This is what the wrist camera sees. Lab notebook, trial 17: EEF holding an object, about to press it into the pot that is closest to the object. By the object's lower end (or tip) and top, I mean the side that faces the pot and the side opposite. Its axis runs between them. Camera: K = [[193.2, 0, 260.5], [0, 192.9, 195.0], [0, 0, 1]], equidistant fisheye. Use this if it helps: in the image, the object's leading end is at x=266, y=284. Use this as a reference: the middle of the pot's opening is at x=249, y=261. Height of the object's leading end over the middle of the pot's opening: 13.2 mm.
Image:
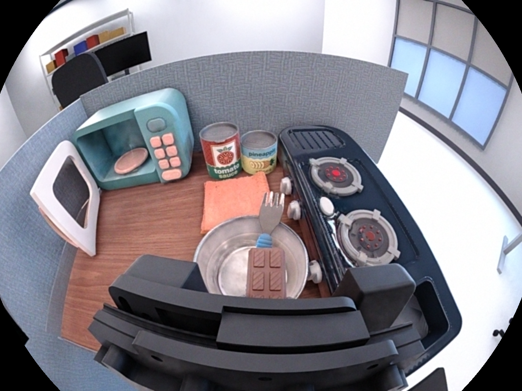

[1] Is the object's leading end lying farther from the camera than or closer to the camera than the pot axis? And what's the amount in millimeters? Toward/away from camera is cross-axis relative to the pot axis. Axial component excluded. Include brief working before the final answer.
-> Lower end at x=266, y=284, pot at x=249, y=261
Gap along the axis ≈ 13.2 mm
Pushed straight in, it lands at x=266, y=288
Its miss has a component of 28.4 px closer to the camera
Scale that way ≈ 0.95 px/mm
Offset = 28.4 / 0.95 = 29.9 mm
So: Closer, 29.9 mm
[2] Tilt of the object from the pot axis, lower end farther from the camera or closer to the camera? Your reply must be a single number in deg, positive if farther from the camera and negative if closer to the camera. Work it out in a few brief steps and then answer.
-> Lower end at x=266, y=284
10 mm back along its center line: x=266, y=281
If it were straight, that would be at x=266, y=281
The difference has a component of 0.1 px closer to the camera
At about 1.12 px/mm, that's 0.1 / 1.12 = 0.1 mm
Its top leans asin(0.1 / 10) = 1° that way, so its lower end points farther from the camera
So: +1
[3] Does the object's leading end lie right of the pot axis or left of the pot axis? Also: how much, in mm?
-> Right, 13.2 mm
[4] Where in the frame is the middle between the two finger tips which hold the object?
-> x=265, y=300
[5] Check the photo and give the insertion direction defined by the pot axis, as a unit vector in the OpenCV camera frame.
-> [0.01, 0.68, 0.73]
